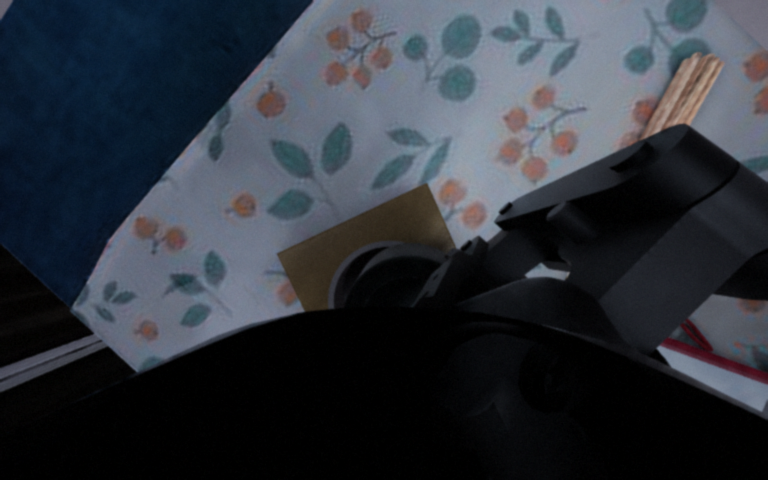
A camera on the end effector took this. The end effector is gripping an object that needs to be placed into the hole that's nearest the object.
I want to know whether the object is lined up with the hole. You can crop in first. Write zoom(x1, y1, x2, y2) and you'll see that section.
zoom(270, 190, 530, 450)
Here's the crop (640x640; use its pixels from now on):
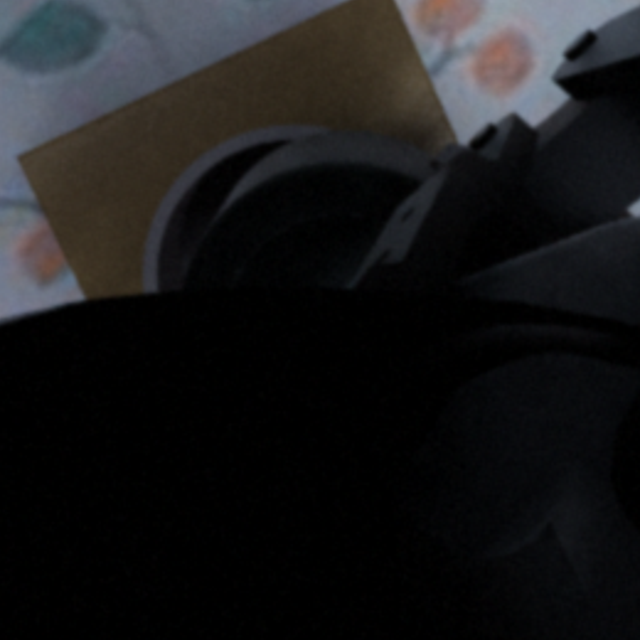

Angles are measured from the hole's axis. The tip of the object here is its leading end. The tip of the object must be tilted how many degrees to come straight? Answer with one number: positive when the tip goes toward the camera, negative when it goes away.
+5°

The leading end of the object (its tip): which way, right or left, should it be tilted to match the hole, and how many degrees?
Left, 5°

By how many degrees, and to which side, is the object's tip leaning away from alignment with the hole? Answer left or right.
5 degrees, right

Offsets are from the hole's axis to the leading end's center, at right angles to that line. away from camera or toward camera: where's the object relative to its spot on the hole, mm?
toward camera, 2.9 mm

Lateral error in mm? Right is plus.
14.9 mm

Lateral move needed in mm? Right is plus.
-14.9 mm

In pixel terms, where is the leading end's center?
(348, 273)

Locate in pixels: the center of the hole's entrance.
(294, 278)

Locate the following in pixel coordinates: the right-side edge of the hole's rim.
(436, 275)

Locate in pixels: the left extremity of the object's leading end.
(209, 274)

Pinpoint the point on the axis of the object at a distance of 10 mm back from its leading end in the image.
(347, 283)

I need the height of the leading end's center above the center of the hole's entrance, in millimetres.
5.3 mm

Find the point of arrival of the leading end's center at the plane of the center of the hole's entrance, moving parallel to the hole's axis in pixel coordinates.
(347, 267)

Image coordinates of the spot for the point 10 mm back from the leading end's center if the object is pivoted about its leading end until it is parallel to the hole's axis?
(351, 286)

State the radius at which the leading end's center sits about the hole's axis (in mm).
15.1 mm
